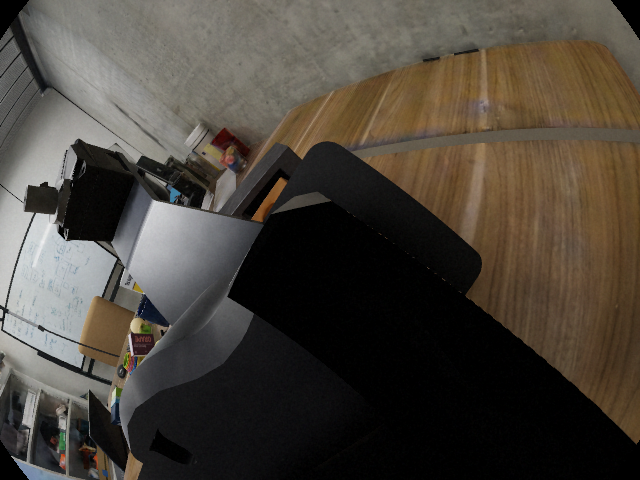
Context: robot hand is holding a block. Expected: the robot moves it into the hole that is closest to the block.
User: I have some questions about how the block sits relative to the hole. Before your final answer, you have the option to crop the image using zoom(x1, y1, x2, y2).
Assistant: zoom(240, 120, 360, 240)
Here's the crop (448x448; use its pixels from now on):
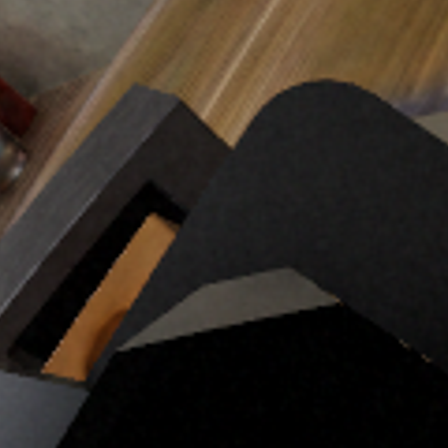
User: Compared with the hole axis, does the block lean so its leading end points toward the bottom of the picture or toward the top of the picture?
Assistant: Up
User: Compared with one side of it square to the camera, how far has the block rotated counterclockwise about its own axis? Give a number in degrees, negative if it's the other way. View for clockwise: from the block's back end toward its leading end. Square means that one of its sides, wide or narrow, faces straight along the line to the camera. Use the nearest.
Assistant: 21
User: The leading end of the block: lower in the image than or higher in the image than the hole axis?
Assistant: Lower
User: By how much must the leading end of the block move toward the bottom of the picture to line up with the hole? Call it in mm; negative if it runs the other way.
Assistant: -3.4
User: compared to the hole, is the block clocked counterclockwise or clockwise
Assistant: counterclockwise
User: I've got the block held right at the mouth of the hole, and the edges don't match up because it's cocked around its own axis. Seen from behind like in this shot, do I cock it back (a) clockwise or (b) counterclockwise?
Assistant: a
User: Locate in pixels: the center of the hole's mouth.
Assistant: (128, 303)
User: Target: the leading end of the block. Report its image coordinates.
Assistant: (140, 317)
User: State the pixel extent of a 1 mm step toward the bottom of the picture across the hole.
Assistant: 3.7
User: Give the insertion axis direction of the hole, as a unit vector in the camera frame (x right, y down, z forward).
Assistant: [-0.47, -0.44, 0.77]
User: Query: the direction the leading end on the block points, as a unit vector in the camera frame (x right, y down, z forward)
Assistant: [-0.44, -0.52, 0.73]
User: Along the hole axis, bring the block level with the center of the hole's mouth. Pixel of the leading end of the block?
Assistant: (137, 314)
